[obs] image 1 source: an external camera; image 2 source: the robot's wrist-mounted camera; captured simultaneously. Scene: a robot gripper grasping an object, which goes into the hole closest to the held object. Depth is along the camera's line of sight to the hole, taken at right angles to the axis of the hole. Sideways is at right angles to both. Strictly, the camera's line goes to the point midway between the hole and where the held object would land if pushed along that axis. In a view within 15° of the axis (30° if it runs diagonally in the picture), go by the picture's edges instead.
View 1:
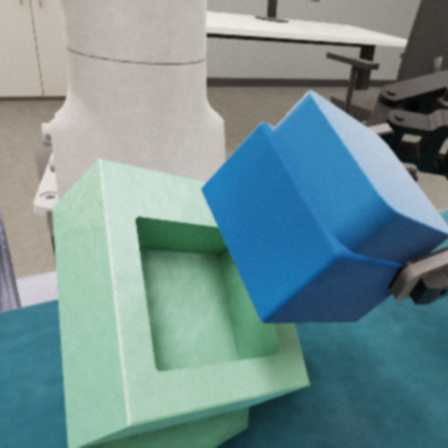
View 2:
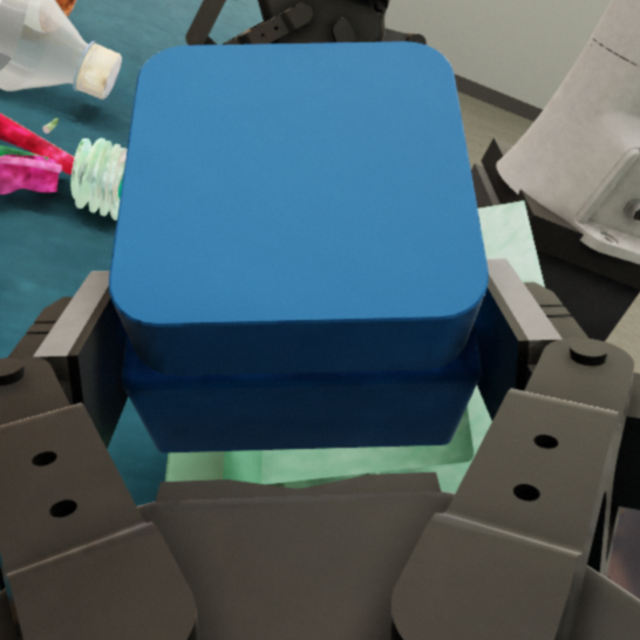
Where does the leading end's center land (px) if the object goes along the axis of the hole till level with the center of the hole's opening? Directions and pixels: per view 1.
(227,290)
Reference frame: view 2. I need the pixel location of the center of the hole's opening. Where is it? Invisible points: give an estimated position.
(340,359)
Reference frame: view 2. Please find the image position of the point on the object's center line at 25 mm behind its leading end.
(300,262)
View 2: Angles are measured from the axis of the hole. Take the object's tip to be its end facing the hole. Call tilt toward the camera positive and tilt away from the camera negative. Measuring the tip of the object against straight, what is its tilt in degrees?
-11°
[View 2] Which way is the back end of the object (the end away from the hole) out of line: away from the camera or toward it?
Toward it
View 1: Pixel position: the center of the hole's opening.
(212,289)
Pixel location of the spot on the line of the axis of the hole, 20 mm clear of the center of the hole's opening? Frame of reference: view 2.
(323,323)
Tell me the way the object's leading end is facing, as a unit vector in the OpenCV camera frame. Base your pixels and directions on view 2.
[0.00, 0.57, 0.82]
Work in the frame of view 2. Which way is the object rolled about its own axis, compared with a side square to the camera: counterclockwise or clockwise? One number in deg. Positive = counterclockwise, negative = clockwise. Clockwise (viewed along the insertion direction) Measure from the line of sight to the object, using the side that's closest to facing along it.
-1
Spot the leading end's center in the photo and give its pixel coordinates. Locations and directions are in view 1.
(283,258)
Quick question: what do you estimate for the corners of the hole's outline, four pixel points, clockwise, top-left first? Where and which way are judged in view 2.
(236,280), (444,246), (475,461), (221,489)
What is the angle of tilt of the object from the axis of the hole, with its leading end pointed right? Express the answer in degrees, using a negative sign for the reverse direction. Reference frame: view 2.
-11
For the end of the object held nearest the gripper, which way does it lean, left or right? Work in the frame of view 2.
right
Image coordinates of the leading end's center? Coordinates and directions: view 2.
(302,314)
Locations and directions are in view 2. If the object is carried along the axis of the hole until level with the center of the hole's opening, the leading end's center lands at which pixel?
(340,386)
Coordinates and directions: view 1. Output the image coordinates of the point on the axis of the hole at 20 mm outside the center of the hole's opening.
(239,273)
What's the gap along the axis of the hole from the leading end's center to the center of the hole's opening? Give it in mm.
39 mm
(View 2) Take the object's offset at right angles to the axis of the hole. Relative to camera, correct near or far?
Far
